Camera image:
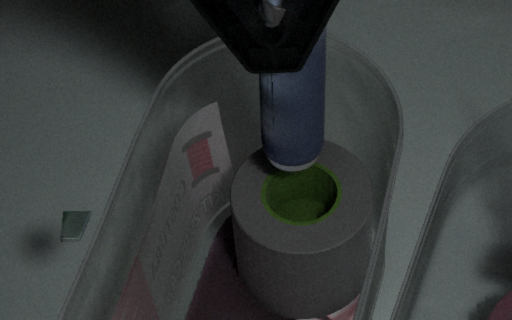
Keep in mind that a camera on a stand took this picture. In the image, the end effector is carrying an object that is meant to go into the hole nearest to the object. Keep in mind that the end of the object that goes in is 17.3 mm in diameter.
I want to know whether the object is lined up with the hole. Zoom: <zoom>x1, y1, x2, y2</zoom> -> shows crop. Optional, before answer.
<zoom>190, 20, 450, 280</zoom>
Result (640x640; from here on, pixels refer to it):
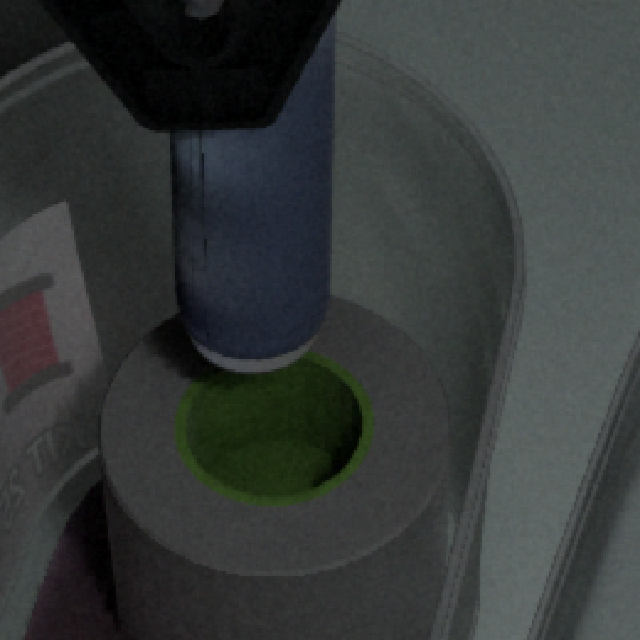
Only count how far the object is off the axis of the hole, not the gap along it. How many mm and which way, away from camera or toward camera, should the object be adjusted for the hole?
3.0 mm toward the camera.
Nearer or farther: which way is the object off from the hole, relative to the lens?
Farther
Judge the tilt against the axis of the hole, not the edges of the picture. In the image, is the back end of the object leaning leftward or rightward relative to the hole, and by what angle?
Rightward, 3°
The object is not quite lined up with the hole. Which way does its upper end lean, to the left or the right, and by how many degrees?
To the right, 3°
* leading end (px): [253, 326]
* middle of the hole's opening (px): [274, 424]
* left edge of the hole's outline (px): [185, 428]
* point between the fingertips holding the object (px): [216, 40]
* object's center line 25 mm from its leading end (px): [258, 174]
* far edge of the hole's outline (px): [271, 353]
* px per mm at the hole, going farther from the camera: 7.1
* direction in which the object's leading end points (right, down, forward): [0.00, 0.63, 0.78]
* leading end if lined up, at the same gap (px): [271, 346]
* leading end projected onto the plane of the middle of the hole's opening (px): [256, 404]
